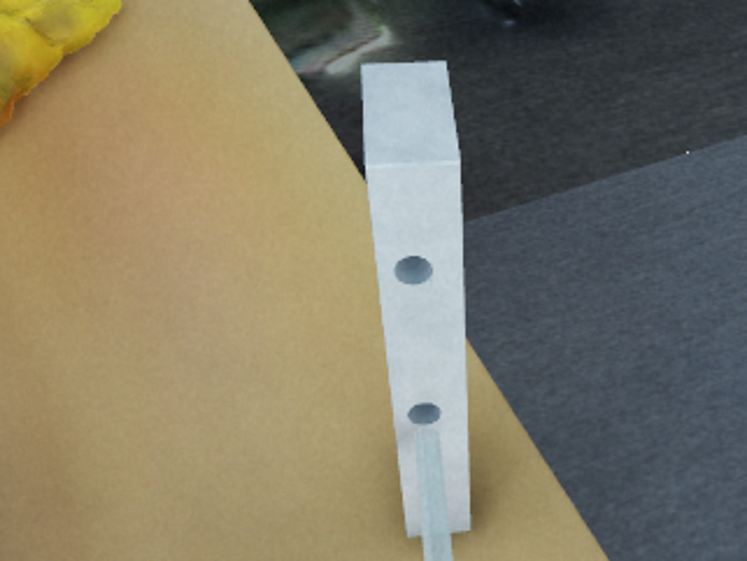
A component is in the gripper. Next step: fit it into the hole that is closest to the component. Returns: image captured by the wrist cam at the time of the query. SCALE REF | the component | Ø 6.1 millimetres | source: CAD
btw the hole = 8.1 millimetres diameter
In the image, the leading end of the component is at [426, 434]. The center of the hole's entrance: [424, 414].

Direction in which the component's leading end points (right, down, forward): [-0.16, -0.70, 0.69]
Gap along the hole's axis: 4 mm
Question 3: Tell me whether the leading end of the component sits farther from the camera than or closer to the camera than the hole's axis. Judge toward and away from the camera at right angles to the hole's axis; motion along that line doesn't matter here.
Farther
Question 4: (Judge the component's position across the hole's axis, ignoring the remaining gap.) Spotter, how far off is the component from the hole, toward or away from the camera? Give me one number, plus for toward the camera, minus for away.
-4 mm
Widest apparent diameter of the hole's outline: 34 px
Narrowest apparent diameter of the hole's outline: 22 px
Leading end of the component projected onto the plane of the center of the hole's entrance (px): [425, 423]
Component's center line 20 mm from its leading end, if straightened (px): [432, 503]
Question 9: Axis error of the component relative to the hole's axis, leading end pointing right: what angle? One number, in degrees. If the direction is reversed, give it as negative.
-0.5
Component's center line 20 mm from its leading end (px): [433, 501]
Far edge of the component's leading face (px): [427, 443]
